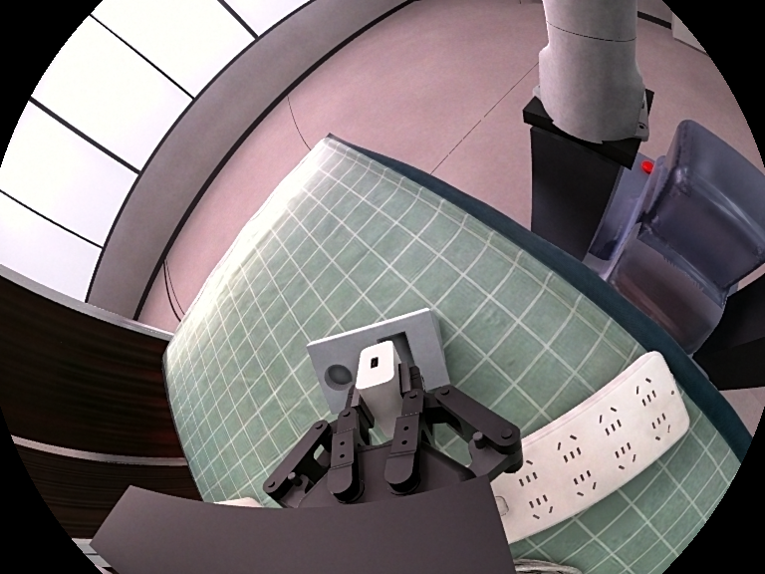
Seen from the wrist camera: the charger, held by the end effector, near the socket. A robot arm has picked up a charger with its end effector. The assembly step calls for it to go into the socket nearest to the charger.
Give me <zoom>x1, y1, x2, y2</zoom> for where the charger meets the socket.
<zoom>310, 270, 460, 420</zoom>
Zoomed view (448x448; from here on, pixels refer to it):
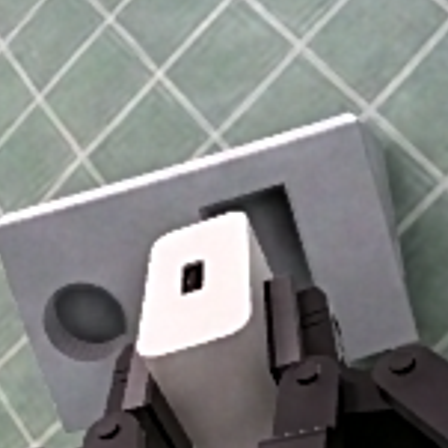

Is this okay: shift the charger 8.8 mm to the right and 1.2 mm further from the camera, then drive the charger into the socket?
Not yet. Swing the charger's tail end 17° nearer to the camera, pivoting on its leading end. Turn it 4° clockwise, as seen from its tail end. Then make that move, and slide it straight in.

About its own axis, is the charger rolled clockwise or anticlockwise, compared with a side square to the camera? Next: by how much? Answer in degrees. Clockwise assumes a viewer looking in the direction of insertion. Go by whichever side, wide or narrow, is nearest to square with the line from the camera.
anticlockwise, 20°
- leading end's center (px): (234,296)
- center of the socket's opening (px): (265,274)
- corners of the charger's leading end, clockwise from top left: (159,236), (239,209), (302,350), (228,372)
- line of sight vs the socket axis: 17°
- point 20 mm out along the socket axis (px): (266,295)
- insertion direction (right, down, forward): [0.04, -0.03, 1.00]
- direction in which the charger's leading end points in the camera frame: [0.01, -0.31, 0.95]

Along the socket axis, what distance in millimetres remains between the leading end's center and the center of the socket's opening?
Can't tell exactly at this size: roughly 21 to 47 mm. A closer look would help.
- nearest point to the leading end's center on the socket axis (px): (267,300)
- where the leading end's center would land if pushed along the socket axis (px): (235,270)
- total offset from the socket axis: 8.9 mm
